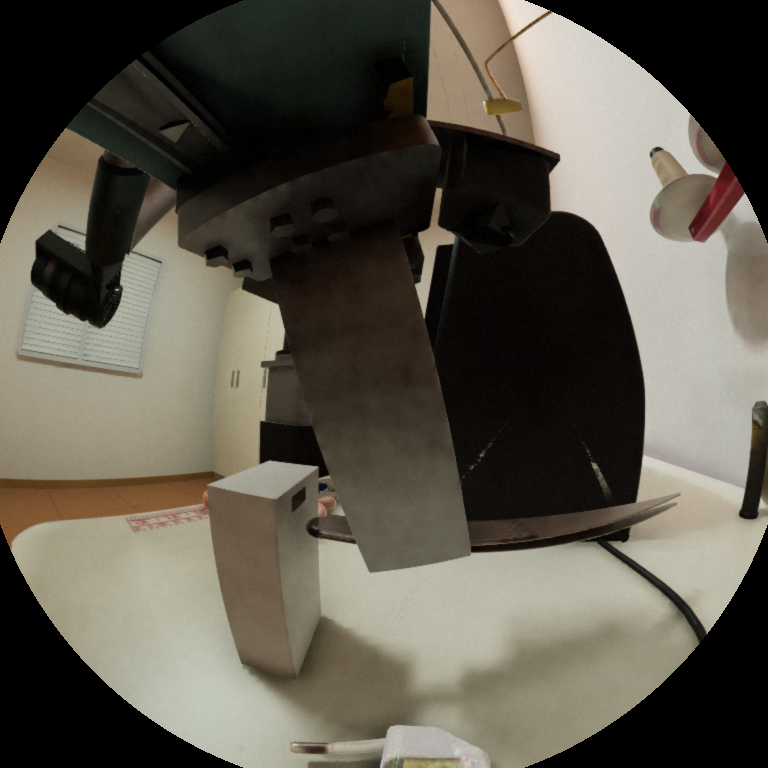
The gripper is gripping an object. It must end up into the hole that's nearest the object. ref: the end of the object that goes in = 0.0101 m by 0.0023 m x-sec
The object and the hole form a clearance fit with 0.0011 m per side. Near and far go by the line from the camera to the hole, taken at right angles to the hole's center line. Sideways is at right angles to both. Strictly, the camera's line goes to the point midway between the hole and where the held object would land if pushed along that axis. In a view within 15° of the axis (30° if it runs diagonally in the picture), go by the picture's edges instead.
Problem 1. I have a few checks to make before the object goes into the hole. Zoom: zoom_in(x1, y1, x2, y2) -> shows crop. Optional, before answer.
zoom_in(270, 450, 410, 590)
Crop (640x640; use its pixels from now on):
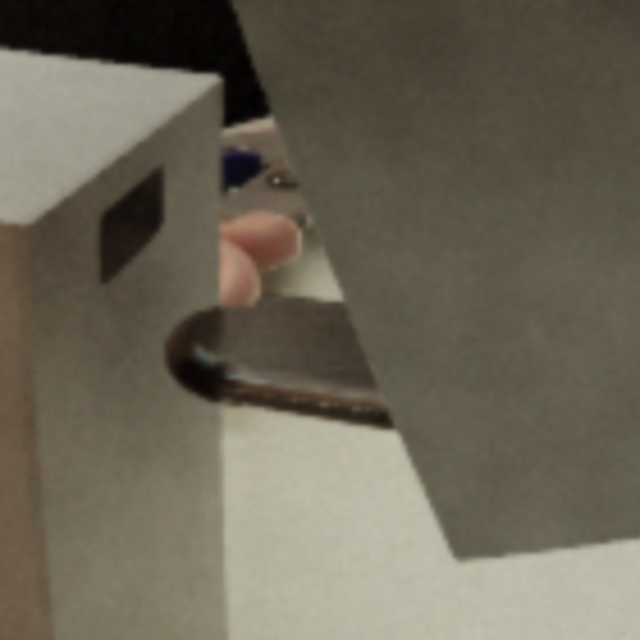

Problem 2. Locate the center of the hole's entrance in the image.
[133, 223]

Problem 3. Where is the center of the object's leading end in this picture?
[168, 336]

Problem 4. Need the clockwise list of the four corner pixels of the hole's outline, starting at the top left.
[98, 217], [163, 162], [163, 228], [99, 292]

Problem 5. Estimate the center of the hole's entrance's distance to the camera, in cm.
8.0 cm

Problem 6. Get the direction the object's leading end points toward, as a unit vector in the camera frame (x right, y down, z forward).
[-1.00, -0.07, 0.04]

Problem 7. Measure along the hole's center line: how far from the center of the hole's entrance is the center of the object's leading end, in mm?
2.5 mm

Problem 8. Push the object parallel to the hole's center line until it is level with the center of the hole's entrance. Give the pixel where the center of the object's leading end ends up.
[128, 330]

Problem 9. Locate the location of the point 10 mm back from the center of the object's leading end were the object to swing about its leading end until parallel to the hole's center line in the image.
[332, 357]

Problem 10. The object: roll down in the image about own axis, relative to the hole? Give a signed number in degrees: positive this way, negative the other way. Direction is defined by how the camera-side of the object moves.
12

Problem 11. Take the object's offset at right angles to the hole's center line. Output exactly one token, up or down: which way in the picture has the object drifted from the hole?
down

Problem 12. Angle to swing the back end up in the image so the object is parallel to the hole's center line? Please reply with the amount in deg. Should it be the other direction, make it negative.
1
